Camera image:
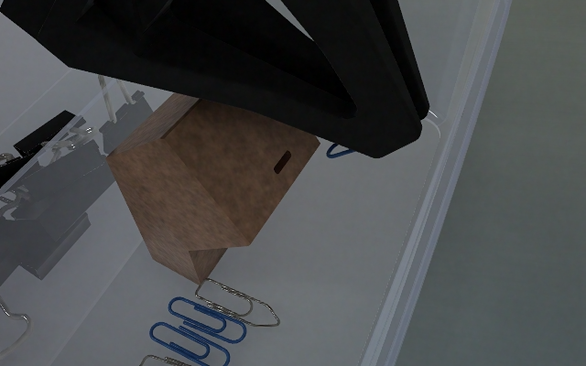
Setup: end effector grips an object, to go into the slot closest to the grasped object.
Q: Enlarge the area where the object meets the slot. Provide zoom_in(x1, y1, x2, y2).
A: zoom_in(250, 90, 360, 200)
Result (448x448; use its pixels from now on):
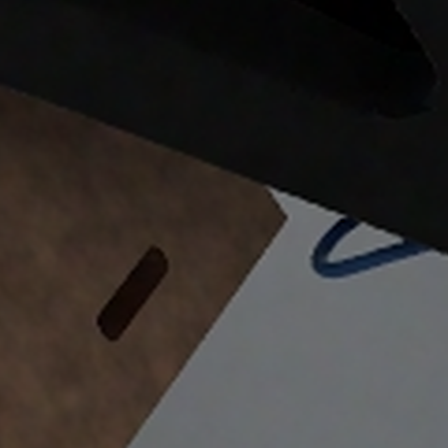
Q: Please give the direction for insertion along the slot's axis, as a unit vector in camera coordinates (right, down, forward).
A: [-0.71, 0.13, 0.69]
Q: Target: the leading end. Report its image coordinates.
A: x=316, y=251
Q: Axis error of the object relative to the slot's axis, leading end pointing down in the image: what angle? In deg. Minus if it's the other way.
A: 4
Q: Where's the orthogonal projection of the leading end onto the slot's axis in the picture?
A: x=310, y=252
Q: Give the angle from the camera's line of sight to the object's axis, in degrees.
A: 54°
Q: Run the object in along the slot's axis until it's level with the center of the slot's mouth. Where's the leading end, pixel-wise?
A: x=139, y=291
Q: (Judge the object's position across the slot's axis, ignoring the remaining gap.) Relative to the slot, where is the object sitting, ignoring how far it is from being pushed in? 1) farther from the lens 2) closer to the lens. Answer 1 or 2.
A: 1
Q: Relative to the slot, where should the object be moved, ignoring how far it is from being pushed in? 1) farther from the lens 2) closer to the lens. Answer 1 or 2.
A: 2
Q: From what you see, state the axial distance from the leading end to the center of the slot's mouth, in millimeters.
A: 16.6 mm
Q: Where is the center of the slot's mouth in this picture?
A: x=133, y=293
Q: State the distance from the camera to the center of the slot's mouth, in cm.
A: 15.5 cm
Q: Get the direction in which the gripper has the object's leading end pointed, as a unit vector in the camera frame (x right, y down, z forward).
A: [-0.73, 0.21, 0.65]
